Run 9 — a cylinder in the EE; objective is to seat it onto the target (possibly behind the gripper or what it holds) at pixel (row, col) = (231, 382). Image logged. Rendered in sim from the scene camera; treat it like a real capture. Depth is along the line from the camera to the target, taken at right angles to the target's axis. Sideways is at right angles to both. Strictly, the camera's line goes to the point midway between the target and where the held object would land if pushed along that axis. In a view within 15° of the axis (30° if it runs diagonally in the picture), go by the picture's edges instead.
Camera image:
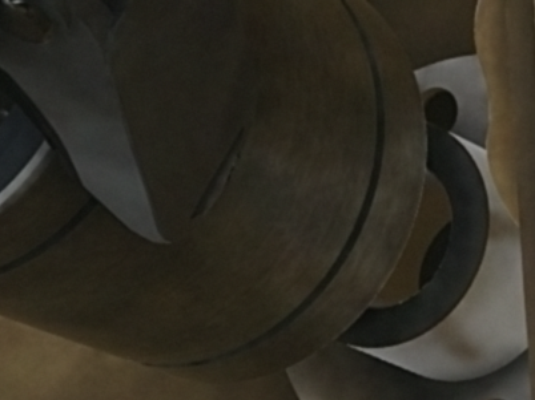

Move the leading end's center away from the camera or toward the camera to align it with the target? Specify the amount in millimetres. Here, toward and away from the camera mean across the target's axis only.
toward, 15.1 mm
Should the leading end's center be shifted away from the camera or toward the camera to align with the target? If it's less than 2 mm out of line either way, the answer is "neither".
toward
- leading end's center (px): (241, 173)
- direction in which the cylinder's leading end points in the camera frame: [0.50, 0.16, 0.85]
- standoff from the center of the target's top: 10.2 mm
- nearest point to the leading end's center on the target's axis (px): (340, 212)
